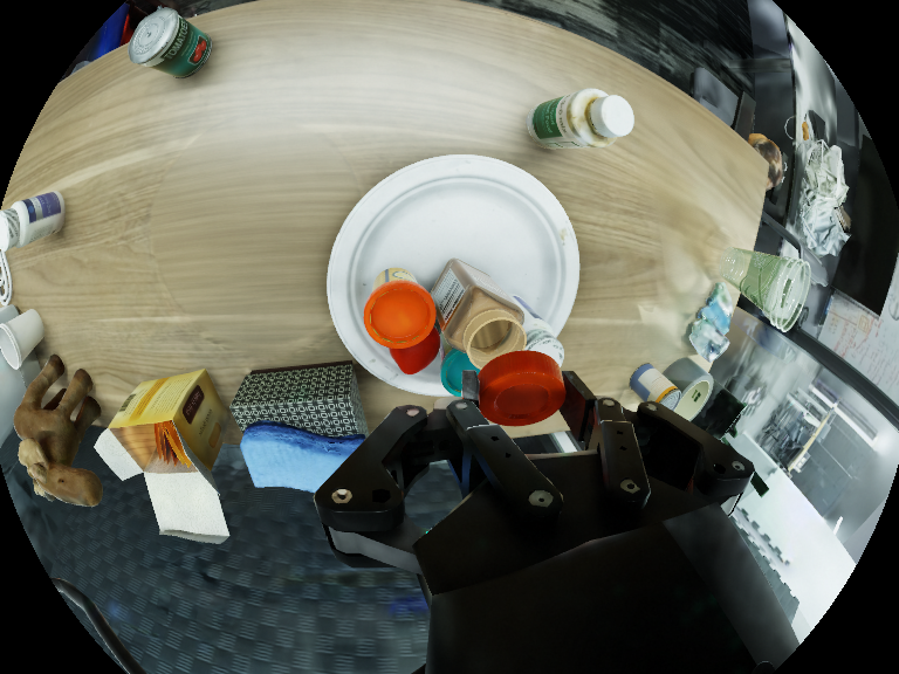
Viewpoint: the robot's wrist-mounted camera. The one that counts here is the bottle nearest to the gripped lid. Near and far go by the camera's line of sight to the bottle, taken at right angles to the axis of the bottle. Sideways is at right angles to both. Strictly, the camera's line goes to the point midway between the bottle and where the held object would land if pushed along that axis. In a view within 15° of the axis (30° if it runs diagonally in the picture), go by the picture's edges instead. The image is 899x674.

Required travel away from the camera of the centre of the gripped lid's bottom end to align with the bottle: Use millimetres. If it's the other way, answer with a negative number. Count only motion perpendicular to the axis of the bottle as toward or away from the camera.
-2

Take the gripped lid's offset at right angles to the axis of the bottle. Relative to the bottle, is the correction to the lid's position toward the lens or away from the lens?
Toward the lens

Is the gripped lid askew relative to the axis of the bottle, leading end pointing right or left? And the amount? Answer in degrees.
Right, 17°

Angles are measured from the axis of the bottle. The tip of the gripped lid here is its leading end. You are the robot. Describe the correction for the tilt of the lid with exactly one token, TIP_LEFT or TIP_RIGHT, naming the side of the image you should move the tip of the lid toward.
TIP_LEFT

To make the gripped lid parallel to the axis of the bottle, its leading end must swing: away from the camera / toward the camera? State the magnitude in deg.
Away, 4°

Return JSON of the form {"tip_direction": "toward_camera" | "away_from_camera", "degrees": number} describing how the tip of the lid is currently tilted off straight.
{"tip_direction": "toward_camera", "degrees": 4}
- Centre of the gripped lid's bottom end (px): (519, 380)
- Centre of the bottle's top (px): (497, 345)
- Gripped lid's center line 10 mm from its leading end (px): (521, 396)
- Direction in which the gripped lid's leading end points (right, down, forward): [0.01, -0.65, 0.76]
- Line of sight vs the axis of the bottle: 36°
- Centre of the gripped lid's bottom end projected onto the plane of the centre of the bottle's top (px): (498, 348)
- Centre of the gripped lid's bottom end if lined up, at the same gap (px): (518, 377)
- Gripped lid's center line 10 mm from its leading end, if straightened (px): (526, 392)
